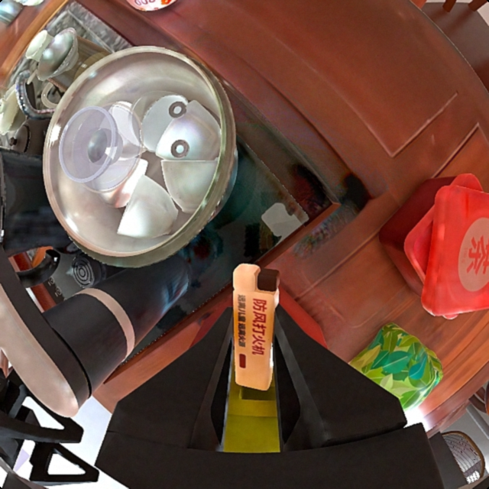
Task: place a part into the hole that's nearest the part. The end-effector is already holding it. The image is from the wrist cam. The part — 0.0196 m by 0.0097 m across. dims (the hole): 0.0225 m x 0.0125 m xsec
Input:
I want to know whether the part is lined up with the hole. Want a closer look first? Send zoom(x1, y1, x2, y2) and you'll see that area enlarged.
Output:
zoom(190, 270, 340, 420)
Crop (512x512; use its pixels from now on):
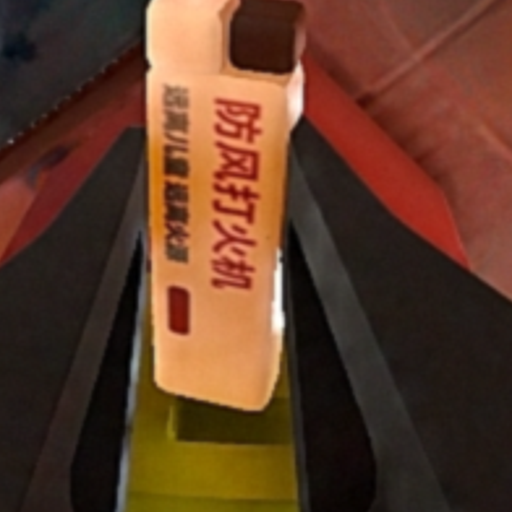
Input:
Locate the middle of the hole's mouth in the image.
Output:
(233, 419)
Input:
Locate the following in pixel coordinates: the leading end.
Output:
(216, 385)
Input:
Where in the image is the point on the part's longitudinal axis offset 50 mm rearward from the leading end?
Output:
(224, 146)
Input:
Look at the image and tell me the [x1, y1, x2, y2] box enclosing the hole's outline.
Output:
[164, 392, 297, 445]
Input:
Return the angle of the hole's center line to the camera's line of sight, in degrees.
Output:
43.8 degrees
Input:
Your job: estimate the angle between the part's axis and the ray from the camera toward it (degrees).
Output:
41.2 degrees
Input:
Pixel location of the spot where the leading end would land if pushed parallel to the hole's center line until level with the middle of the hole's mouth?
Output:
(216, 418)
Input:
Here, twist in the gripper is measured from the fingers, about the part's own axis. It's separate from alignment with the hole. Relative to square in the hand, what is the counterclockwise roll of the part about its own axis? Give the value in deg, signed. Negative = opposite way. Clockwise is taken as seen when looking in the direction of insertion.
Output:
-17.4
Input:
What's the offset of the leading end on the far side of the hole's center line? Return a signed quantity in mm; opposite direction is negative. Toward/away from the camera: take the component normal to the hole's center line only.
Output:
0.2
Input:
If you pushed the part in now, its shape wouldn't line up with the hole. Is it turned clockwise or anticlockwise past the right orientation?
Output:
It's turned clockwise past it.
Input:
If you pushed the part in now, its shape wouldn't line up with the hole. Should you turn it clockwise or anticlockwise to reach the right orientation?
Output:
Turn it anticlockwise.
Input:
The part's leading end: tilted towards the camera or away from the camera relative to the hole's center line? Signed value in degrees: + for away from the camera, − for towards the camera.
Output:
5.0
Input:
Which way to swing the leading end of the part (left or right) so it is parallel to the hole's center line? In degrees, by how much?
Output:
right, 1.3 degrees
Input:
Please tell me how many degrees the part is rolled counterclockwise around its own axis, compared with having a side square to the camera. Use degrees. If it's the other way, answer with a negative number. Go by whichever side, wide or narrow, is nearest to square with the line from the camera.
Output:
-15.4
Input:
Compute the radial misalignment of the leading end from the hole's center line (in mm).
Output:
3.0 mm
